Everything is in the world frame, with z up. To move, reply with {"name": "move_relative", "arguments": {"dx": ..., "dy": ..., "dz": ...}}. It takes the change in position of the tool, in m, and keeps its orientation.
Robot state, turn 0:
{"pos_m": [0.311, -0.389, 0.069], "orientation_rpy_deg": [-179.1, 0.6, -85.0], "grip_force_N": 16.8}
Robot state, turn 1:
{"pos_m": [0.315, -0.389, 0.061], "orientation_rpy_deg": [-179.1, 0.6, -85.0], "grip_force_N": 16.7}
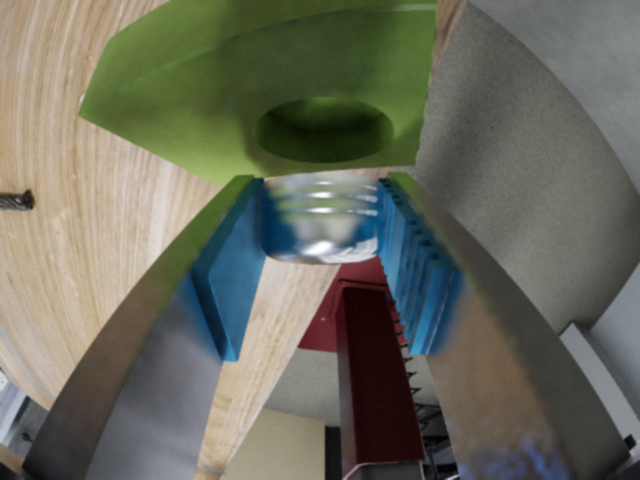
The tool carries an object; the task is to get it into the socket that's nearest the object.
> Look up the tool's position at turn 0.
[0.311, -0.389, 0.069]
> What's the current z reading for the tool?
0.061
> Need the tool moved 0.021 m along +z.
{"name": "move_relative", "arguments": {"dx": 0.000, "dy": 0.000, "dz": 0.021}}
